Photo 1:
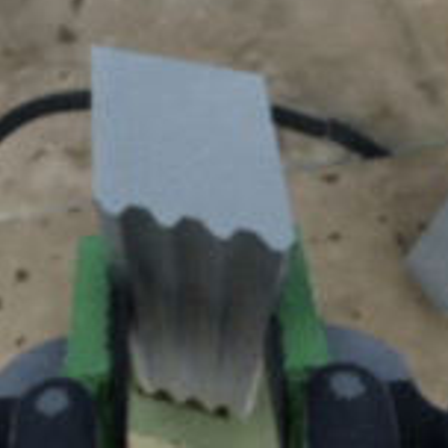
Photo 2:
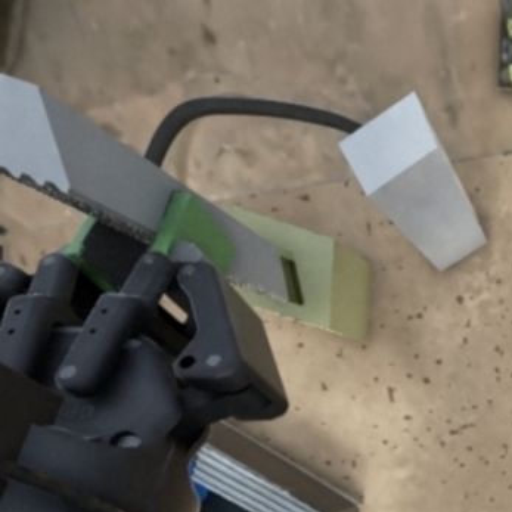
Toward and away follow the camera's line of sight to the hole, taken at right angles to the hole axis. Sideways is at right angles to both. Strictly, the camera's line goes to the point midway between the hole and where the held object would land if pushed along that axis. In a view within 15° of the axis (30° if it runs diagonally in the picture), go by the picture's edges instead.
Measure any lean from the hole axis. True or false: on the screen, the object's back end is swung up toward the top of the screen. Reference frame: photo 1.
True
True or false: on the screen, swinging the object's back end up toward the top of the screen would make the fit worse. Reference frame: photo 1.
True
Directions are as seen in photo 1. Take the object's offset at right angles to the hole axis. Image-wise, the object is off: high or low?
Low
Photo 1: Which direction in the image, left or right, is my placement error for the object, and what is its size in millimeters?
Right, 3.6 mm
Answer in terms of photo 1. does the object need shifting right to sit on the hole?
no
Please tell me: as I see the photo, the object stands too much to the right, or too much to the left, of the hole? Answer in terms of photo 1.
Too much to the right
